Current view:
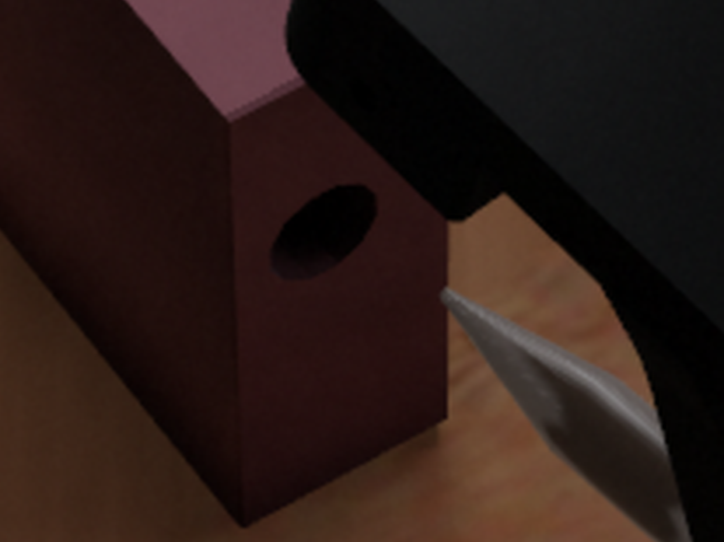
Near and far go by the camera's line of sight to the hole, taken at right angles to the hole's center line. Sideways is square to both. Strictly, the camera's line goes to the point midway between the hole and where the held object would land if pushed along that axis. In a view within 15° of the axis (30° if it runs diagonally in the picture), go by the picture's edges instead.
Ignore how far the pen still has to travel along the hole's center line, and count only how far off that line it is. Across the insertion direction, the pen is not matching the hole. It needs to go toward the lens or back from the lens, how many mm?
Back from the lens, 6 mm.
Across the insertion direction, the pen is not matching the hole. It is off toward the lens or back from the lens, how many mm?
Toward the lens, 6 mm.
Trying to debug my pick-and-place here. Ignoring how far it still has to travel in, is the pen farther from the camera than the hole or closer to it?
Closer
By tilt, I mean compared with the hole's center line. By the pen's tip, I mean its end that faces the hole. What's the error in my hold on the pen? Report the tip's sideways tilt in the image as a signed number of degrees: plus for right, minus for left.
-8°
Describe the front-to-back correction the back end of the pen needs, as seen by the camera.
Leaning toward the camera
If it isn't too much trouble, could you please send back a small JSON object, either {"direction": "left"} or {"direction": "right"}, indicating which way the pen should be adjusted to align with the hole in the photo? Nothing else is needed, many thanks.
{"direction": "left"}
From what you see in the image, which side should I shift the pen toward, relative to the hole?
The left
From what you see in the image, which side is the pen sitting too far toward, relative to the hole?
The right
